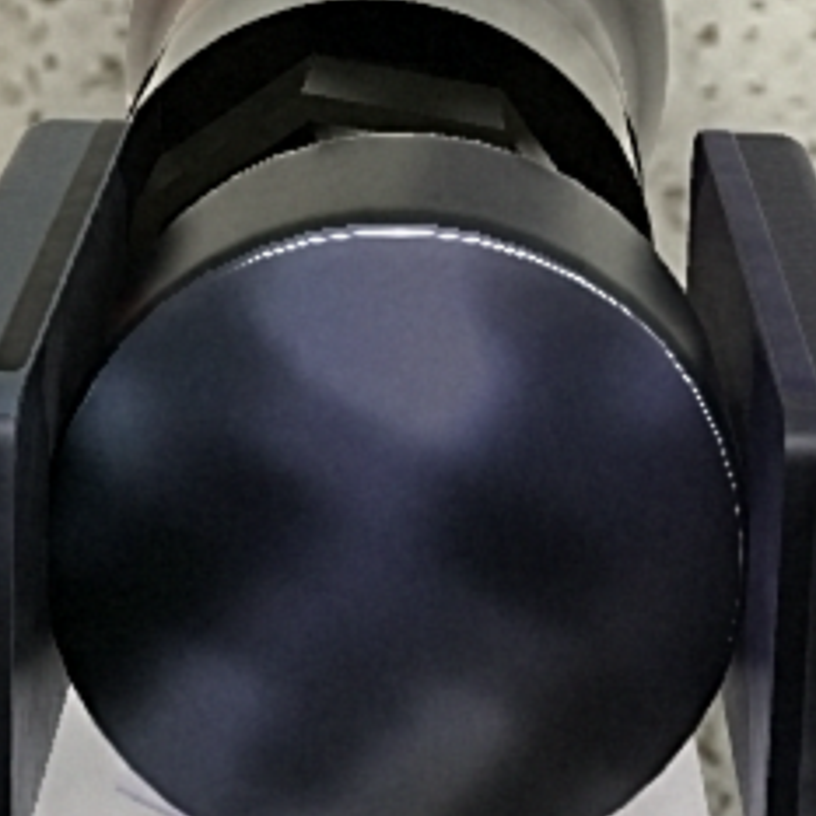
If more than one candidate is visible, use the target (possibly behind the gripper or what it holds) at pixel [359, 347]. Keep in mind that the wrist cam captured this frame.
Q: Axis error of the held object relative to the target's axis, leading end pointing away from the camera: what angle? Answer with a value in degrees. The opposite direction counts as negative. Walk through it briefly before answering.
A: If it were straight, the held object would be seen about 22° from end-on
It's seen about 26° from end-on
Its rear end leans 26 - 22 = 4° farther from the camera, so its leading end points closer to the camera
=> -4
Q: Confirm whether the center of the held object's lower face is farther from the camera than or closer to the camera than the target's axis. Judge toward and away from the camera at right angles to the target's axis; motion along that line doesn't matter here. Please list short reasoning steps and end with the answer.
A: Leading end at [403, 436], target at [359, 347]
Gap along the axis ≈ 2.9 mm
Pushed straight on, it lands at [404, 414]
Its miss has a component of 61.7 px farther from the camera
Scale that way ≈ 18.85 px/mm
Offset = 61.7 / 18.85 = 3.3 mm
=> farther
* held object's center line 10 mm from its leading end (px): [396, 536]
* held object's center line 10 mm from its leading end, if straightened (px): [397, 523]
